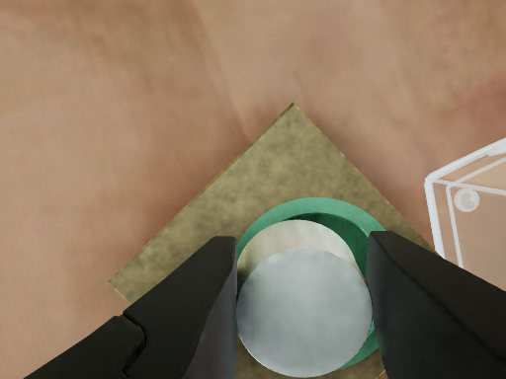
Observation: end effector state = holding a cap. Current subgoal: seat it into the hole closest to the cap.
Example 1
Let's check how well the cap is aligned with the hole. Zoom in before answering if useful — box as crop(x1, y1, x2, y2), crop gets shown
crop(80, 69, 390, 379)
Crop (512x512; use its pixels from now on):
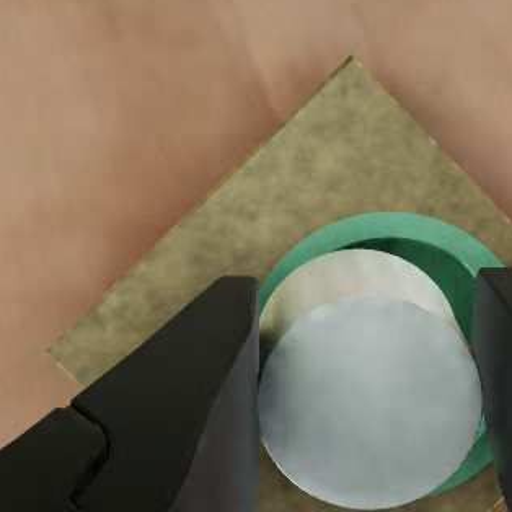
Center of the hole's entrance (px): [389, 358]
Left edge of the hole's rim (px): [267, 358]
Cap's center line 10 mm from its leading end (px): [363, 376]

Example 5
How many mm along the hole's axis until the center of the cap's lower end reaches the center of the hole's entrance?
Unclear from nearly end-on: about 0 to 8 mm. A look from the side would help.

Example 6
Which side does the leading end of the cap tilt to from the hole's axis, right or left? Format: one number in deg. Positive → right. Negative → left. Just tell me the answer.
-0.3
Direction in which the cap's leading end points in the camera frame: [0.00, -0.15, 0.99]

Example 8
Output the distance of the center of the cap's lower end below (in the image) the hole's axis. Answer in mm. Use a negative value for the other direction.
-2

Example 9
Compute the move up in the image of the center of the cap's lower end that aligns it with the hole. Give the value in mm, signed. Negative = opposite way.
-2

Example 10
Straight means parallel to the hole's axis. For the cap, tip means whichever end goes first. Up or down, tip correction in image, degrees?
Down 5.0°

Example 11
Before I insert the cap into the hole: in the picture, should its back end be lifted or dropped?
Lifted
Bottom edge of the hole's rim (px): [388, 477]
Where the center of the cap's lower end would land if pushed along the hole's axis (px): [354, 340]
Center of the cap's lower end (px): [356, 347]
